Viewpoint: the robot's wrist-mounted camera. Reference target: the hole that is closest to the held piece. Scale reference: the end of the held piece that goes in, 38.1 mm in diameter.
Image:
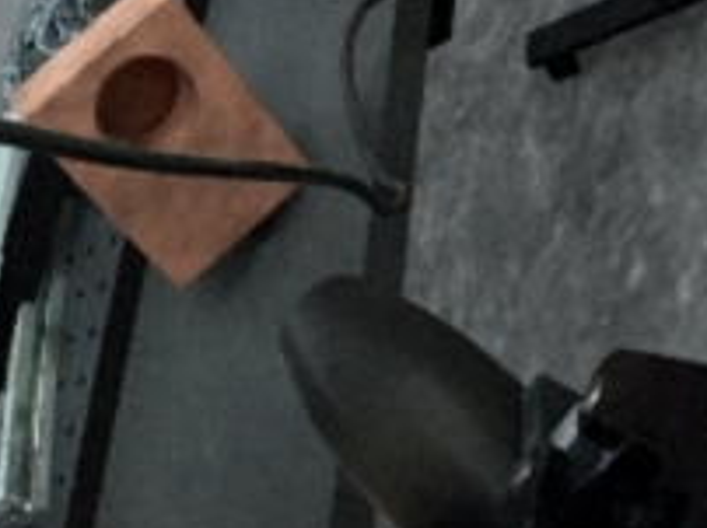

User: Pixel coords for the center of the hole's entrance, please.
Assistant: [147, 108]
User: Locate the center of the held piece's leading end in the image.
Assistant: [318, 315]
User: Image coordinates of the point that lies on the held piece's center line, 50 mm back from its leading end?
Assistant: [465, 464]
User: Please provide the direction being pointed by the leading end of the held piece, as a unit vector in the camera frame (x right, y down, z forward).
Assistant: [-0.60, -0.53, 0.60]
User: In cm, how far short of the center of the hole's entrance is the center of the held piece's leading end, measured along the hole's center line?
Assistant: Hard to tell from this far: roughly 14.30 to 18.00 cm. A closer look would settle it.
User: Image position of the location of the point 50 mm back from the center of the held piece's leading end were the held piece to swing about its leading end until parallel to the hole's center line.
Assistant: [428, 436]
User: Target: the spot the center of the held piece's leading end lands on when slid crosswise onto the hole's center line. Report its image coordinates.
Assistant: [328, 306]
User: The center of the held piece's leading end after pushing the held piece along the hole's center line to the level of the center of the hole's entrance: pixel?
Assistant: [141, 113]
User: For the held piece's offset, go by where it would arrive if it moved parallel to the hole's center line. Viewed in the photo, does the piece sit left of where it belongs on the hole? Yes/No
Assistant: Yes
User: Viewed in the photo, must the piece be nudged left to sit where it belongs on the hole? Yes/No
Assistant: No
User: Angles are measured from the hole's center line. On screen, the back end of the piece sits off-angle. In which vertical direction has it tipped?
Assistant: Down
